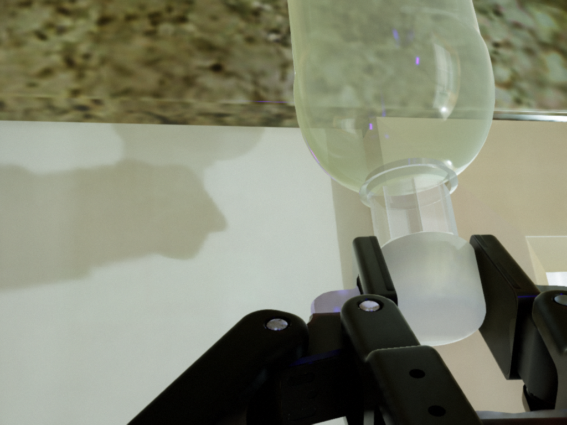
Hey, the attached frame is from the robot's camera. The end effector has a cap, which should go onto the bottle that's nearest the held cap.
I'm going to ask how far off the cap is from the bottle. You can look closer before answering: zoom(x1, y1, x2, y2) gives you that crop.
zoom(350, 180, 520, 350)
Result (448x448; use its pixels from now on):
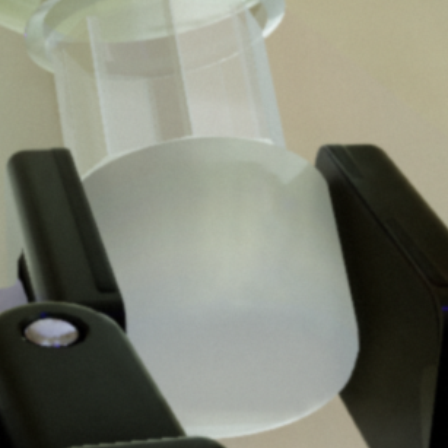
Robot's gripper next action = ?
Swing the cap's tail end 16° further from the camera, pivoting on its leading end. Then guide it straight on.
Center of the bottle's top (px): (179, 175)
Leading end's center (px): (192, 216)
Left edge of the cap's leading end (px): (57, 235)
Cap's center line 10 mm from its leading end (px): (205, 299)
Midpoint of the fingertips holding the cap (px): (186, 229)
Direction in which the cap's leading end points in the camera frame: [0.01, -0.78, 0.63]
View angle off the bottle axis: 71°
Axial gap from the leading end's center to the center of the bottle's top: 4.7 mm
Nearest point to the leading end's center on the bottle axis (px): (186, 217)
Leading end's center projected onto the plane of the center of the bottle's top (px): (184, 174)
